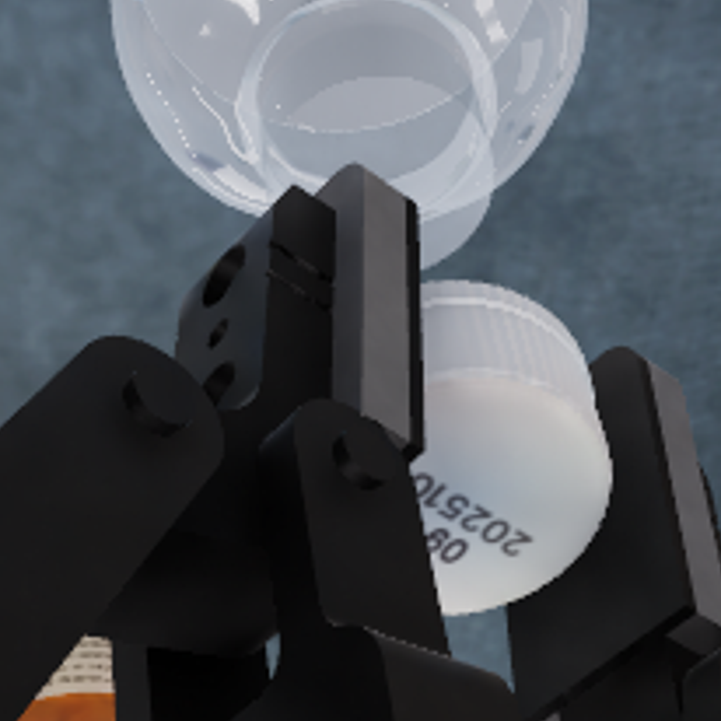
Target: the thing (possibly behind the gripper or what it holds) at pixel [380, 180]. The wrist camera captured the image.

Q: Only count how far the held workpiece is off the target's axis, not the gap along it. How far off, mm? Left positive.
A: -1.9 mm

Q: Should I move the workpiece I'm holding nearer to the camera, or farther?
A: I should move it nearer.

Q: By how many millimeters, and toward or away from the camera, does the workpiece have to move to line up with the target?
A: 10.8 mm toward the camera.
